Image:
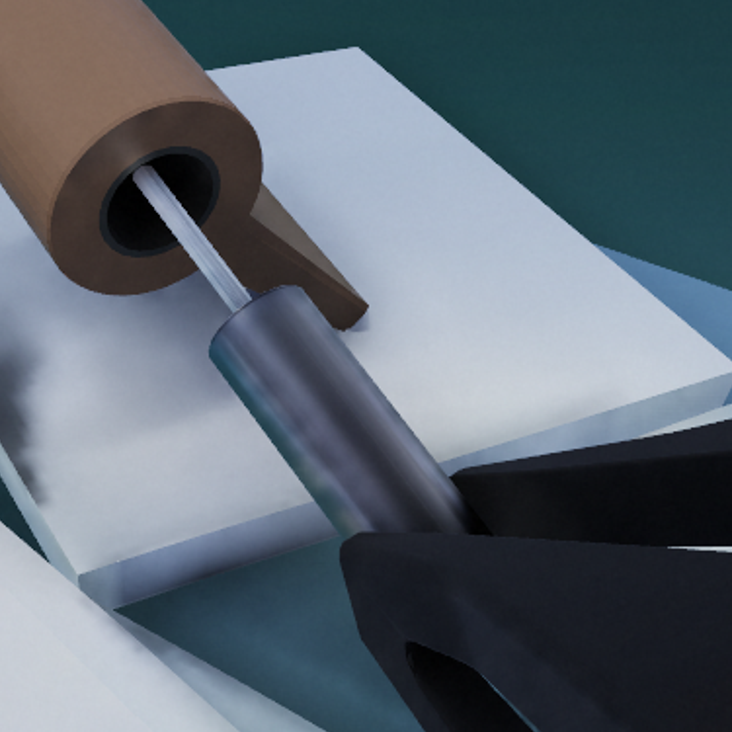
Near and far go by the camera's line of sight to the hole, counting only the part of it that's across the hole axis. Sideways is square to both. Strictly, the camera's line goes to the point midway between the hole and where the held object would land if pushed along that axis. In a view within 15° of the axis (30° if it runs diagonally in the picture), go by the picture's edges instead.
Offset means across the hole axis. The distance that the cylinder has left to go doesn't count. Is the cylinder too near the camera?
Yes
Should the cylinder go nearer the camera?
No
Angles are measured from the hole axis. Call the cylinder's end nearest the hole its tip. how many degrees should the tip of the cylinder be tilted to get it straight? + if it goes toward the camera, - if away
-14°
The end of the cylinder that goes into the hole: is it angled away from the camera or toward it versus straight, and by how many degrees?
Toward the camera, 14°
